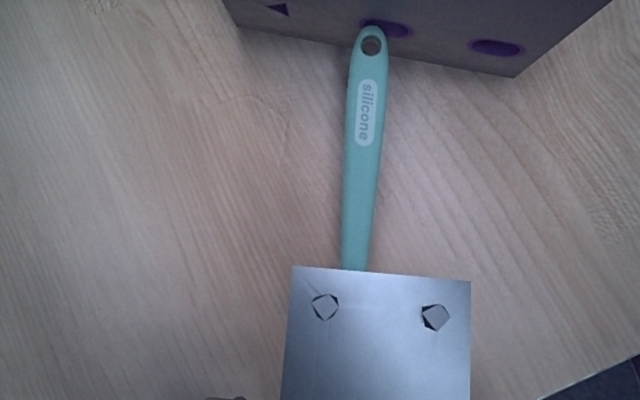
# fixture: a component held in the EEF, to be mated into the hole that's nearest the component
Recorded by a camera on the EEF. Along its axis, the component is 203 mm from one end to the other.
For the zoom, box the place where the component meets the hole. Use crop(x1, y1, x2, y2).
crop(260, 0, 470, 210)
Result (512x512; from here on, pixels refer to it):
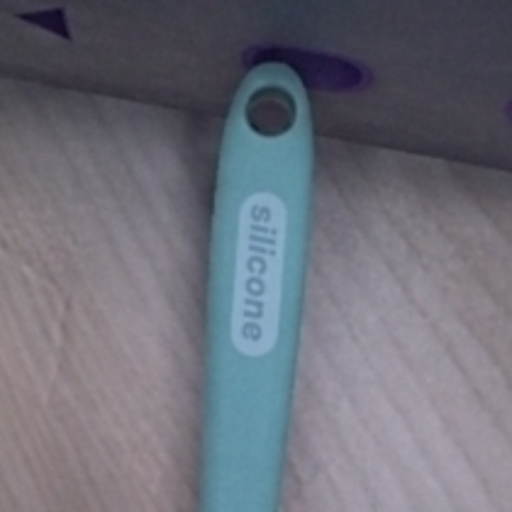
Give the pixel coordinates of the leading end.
(273, 64)
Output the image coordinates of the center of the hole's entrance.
(307, 68)
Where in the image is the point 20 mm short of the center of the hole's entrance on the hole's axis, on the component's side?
(279, 196)
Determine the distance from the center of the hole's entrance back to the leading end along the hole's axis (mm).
0.4
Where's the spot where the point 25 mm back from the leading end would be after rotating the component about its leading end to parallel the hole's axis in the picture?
(239, 224)
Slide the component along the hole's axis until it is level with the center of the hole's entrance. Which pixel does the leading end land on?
(274, 62)
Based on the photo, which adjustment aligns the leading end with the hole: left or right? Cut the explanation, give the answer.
right
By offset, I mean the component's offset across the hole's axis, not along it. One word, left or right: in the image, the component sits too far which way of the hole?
left
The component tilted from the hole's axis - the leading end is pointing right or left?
left
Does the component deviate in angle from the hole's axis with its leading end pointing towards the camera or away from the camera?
towards
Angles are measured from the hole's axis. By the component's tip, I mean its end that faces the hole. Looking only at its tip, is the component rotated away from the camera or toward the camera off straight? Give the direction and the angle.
Toward the camera, 4.5°
